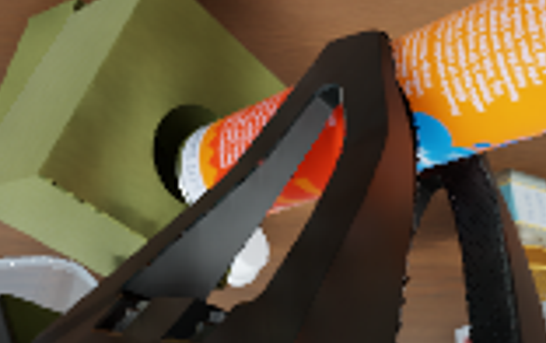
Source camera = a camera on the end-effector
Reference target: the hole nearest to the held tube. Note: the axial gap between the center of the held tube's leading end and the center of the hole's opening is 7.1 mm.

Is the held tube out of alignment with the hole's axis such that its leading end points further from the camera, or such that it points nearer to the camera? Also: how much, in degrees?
nearer, 2°
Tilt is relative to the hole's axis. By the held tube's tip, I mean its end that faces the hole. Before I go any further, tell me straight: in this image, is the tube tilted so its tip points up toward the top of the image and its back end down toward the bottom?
No
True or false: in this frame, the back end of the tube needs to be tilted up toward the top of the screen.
False
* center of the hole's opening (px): (197, 155)
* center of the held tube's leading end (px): (219, 176)
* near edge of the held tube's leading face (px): (178, 184)
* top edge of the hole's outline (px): (187, 104)
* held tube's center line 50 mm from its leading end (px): (358, 123)
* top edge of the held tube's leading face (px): (205, 127)
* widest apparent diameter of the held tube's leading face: 102 px
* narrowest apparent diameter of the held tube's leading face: 77 px
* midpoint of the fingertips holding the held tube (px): (389, 94)
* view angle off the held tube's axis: 42°
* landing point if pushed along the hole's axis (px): (202, 178)
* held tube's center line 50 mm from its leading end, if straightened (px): (362, 151)
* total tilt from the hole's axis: 7°
